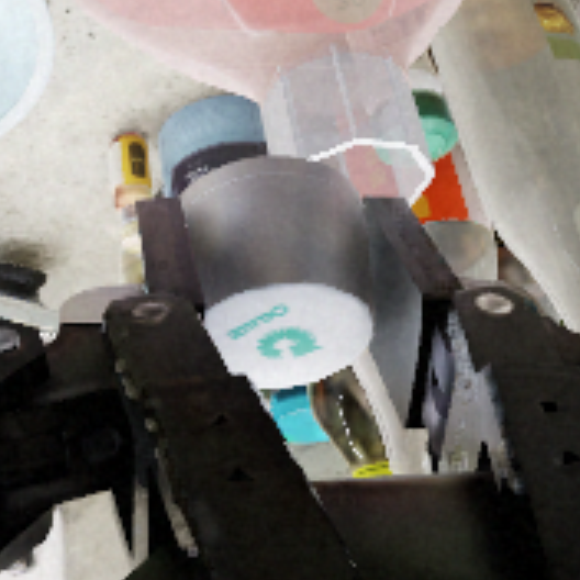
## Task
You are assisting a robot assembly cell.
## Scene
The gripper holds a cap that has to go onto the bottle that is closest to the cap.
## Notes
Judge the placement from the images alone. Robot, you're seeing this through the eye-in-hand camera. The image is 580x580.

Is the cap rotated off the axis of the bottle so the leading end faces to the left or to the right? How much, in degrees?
1 degree right
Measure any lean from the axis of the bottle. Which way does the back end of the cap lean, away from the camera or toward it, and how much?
Toward the camera, 8 degrees.
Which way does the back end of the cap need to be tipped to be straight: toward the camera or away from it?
The back end needs to be tipped away from the camera.
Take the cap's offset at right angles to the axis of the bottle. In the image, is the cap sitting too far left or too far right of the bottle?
Left
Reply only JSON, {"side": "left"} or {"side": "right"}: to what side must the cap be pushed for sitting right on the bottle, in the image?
{"side": "right"}
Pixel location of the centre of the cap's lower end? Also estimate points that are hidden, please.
(265, 222)
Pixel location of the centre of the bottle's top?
(356, 186)
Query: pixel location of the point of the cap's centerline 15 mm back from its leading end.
(275, 296)
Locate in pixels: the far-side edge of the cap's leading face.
(280, 280)
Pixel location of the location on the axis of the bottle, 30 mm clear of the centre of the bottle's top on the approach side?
(391, 346)
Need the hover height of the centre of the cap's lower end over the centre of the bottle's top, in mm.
5.3
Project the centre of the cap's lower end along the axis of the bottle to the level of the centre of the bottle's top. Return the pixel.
(260, 196)
